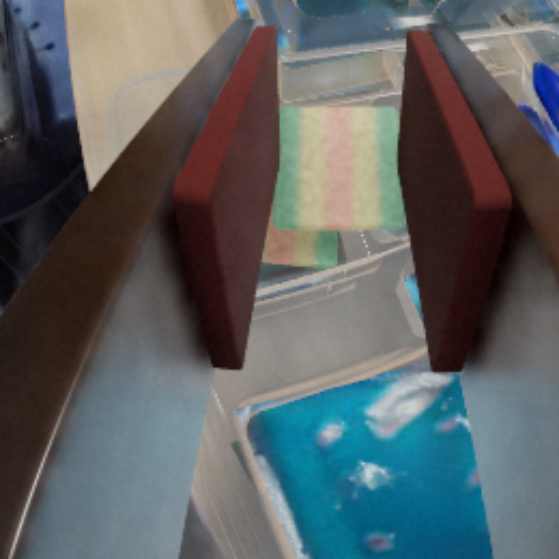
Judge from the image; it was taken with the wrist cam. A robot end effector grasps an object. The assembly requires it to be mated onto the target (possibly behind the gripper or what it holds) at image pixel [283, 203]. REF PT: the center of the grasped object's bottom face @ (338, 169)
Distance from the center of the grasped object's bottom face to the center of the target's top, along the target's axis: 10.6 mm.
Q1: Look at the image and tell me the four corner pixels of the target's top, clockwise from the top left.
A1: (233, 143), (341, 158), (338, 267), (218, 253)
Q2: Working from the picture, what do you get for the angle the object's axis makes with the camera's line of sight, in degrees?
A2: 22°
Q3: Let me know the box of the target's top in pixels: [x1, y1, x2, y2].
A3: [218, 143, 341, 267]
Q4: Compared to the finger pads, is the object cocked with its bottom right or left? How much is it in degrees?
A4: Hard to tell from this view: probably between 24° left and 6° right. I'd look again from closer, or from another side.
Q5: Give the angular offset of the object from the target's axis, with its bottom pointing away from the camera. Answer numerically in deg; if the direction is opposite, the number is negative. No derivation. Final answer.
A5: 8
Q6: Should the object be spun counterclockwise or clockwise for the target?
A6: Clockwise
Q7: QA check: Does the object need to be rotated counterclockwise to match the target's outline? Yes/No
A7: No
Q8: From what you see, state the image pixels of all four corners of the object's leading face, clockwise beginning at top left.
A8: (279, 113), (395, 113), (403, 230), (273, 230)
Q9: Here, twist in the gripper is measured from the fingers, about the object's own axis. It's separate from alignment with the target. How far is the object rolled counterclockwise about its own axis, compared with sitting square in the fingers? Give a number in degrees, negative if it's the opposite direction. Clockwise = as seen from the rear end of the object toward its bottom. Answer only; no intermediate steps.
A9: 1
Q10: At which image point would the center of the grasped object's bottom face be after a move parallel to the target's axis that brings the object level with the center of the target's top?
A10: (325, 194)
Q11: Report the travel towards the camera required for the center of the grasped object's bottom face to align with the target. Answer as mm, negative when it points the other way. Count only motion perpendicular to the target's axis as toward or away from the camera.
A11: 5
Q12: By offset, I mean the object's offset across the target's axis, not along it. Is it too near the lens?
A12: No
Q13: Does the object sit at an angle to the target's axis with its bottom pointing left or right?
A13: Right
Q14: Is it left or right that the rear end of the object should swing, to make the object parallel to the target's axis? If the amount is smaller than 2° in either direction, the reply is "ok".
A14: Right
